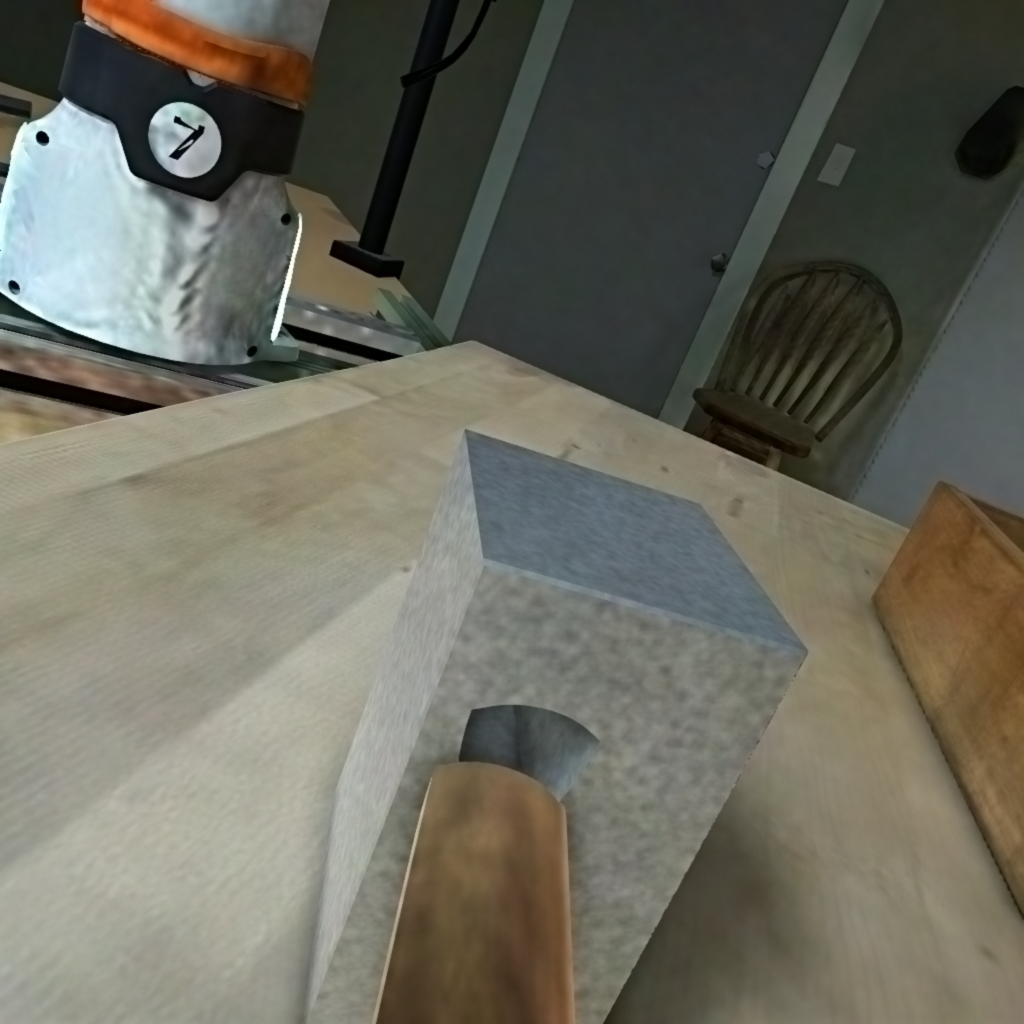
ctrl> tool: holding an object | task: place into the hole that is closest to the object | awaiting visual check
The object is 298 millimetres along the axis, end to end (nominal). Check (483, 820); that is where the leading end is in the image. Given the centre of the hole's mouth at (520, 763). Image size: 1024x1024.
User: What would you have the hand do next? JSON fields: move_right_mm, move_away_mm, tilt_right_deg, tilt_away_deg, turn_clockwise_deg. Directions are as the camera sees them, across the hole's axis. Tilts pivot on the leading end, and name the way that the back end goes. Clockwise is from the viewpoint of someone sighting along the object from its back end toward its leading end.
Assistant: {"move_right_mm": 4.3, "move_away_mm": 3.8, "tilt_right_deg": 8, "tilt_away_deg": 2, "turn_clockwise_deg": 0}
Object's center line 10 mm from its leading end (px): (474, 903)
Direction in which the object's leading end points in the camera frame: [0.05, -0.37, 0.93]
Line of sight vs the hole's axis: 39°
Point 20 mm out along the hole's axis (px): (543, 913)
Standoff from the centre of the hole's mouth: 12 mm
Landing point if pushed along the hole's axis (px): (476, 740)
